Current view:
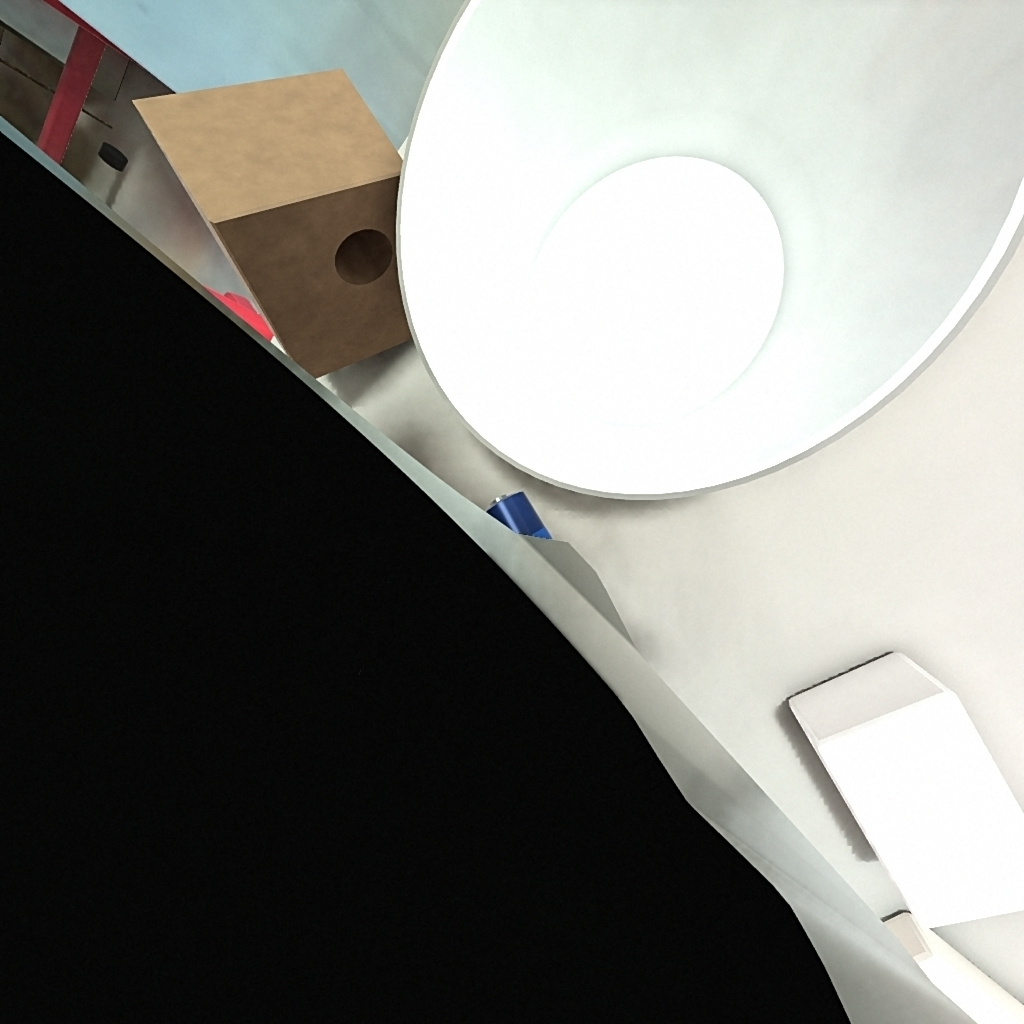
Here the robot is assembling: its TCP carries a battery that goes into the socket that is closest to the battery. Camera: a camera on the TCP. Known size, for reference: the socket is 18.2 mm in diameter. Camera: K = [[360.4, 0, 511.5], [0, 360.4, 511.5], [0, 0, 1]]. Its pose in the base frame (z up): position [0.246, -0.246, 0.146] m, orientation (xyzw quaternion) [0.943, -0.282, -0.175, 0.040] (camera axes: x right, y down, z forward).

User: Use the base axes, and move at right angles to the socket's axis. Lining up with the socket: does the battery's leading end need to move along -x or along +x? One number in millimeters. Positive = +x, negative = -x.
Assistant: 3.1
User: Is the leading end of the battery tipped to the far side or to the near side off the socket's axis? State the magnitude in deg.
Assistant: Far side, 5°
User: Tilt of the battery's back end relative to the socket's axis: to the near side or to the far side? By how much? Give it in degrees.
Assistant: Near side, 5°
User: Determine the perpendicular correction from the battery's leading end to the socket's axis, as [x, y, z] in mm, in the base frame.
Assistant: [3.1, 0.0, -8.1]
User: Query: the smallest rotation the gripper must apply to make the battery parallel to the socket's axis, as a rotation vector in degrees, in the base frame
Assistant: [5, 0, -1]
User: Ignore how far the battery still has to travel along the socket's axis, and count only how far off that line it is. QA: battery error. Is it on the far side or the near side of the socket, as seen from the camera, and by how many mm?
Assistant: Near side, 6.6 mm
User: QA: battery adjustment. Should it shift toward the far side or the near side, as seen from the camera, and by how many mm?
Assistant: Far side, 6.6 mm
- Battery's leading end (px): [497, 499]
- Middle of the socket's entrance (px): [364, 258]
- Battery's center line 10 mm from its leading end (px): [517, 530]
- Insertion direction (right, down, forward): [-0.55, -0.84, 0.02]
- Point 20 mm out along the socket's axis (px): [400, 314]
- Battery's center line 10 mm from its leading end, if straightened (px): [517, 530]
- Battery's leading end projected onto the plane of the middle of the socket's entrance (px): [337, 253]
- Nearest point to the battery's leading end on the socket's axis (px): [515, 490]
